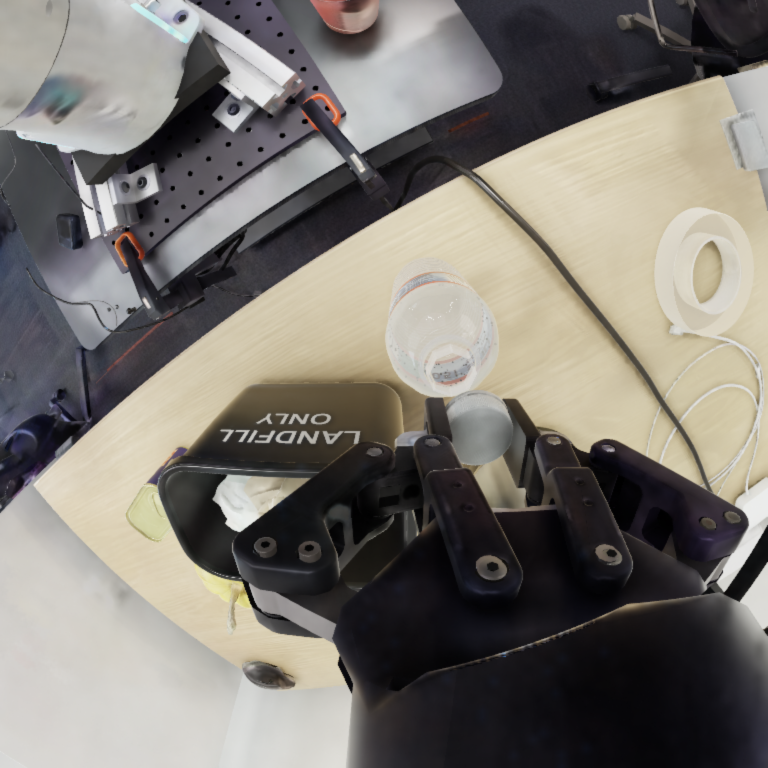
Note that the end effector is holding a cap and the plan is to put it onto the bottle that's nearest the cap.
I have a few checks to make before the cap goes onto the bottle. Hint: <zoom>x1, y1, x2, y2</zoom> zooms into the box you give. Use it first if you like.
<zoom>410, 340, 560, 490</zoom>
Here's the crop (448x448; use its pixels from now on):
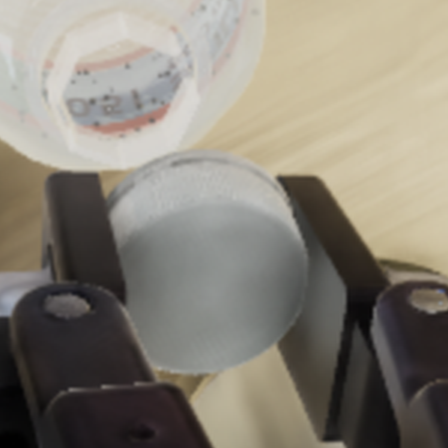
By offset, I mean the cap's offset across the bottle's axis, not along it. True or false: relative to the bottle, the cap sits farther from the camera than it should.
True
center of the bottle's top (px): [125, 101]
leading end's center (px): [192, 243]
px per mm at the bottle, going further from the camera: 6.0
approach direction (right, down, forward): [0.04, -0.42, 0.91]
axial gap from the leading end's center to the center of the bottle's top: 28.1 mm
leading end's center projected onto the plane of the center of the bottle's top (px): [164, 153]
